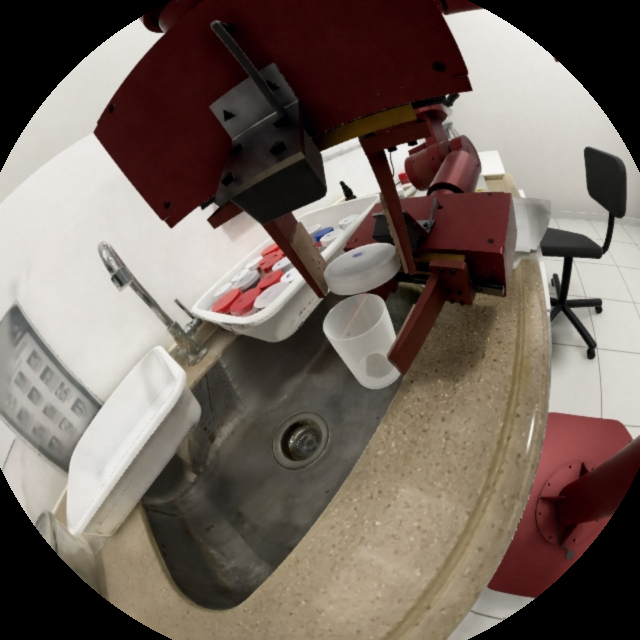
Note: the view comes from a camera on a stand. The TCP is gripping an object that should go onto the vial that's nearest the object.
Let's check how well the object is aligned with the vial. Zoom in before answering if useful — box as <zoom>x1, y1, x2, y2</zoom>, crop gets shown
<zoom>280, 240, 440, 400</zoom>
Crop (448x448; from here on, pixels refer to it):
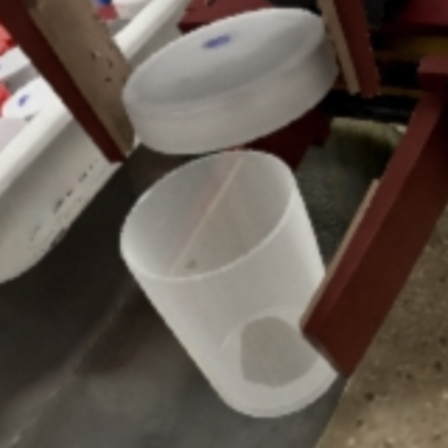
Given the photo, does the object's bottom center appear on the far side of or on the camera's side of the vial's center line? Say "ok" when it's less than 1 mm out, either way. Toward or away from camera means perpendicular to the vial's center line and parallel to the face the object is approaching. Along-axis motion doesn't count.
far side
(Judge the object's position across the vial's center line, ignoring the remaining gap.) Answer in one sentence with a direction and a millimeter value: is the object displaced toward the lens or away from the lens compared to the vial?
It is displaced 7 mm away from the lens.
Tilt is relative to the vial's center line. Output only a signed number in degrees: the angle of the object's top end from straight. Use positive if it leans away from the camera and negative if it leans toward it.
4
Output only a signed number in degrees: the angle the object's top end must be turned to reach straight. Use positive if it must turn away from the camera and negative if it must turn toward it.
-4
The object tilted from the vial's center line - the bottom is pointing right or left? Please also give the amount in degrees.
2° left
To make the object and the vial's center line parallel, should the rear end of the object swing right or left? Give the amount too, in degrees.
2° left
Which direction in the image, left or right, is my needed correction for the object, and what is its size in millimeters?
Left, 16 mm
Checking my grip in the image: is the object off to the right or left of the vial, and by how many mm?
Right, 16 mm
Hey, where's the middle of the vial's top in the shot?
(204, 209)
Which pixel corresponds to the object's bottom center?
(235, 93)
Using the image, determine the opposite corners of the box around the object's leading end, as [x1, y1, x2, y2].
[137, 42, 339, 155]
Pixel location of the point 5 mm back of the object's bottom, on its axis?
(227, 71)
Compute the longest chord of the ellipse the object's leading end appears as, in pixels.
214
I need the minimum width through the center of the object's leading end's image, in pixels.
88
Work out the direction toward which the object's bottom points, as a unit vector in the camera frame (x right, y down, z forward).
[0.41, 0.77, 0.49]
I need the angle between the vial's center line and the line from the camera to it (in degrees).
55
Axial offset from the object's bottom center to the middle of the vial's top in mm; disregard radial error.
18 mm
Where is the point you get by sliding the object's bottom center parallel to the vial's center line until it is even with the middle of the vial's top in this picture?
(264, 162)
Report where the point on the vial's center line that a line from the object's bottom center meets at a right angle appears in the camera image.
(170, 140)
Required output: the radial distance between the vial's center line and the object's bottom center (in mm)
17
